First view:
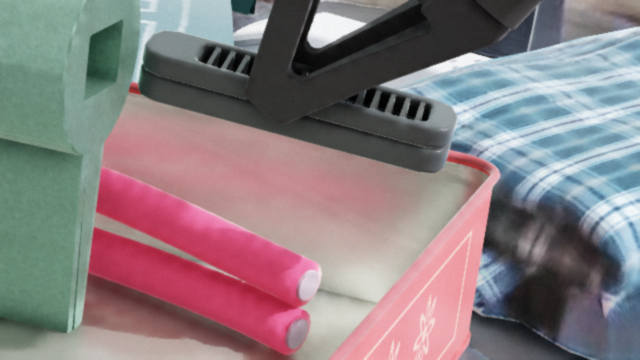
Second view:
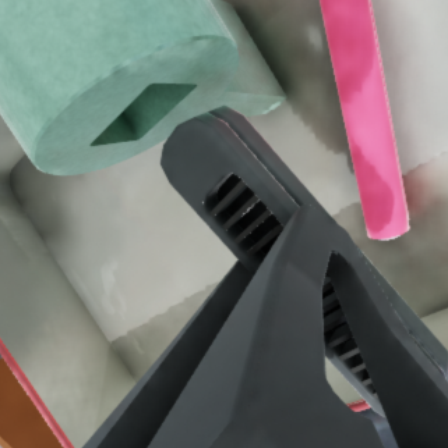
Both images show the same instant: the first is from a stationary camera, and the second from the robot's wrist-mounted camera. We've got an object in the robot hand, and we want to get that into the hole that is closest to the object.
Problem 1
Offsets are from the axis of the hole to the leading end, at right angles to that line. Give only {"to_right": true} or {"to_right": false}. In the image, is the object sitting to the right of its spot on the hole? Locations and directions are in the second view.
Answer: {"to_right": true}
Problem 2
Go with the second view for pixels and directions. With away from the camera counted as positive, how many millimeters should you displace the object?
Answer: 5 mm
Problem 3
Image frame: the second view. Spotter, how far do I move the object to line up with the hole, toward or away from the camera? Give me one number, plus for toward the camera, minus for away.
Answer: -5 mm
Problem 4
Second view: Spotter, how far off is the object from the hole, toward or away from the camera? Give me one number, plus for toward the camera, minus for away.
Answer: +5 mm
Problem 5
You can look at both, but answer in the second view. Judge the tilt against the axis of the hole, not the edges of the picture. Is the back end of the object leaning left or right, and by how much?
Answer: Right, 10°
